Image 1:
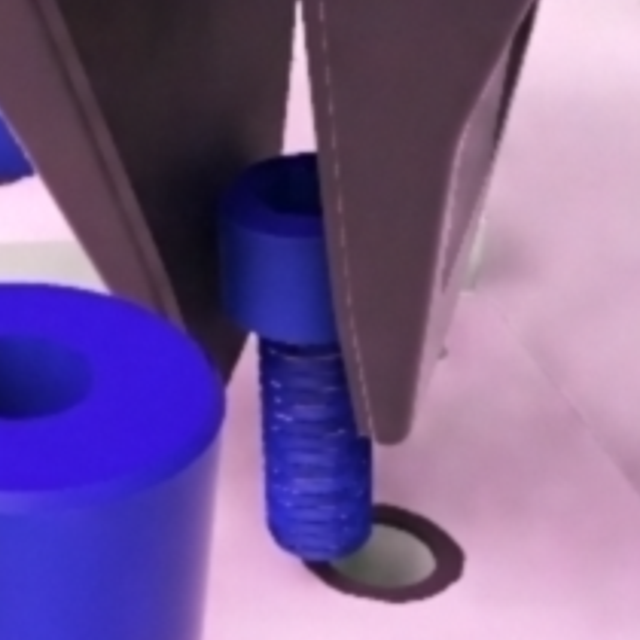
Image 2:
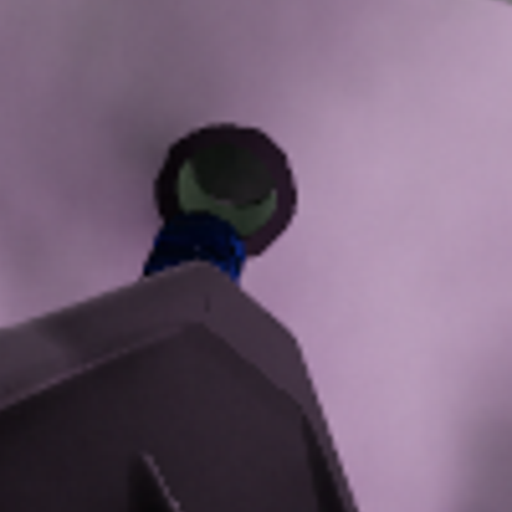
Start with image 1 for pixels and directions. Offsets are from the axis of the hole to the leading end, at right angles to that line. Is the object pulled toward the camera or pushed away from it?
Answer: pulled
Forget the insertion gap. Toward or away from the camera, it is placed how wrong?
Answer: Too much toward the camera
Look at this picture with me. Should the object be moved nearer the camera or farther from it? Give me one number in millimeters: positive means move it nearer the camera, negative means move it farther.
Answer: -1.4 mm
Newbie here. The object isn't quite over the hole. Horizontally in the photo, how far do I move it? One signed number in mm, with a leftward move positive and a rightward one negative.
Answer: -4.7 mm
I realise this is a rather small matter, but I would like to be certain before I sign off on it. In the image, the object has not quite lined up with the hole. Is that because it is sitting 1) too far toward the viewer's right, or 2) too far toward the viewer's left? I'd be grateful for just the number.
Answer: 2
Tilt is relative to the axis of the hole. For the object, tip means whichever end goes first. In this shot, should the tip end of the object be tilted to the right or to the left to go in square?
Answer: It should be tilted to the left.
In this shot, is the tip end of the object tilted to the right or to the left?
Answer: It's tilted to the right.
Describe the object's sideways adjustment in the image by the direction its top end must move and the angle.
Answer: Right, 7°
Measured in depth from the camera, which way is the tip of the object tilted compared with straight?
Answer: Away from the camera
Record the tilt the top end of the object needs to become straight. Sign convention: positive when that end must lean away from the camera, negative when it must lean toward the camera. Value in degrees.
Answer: 4°
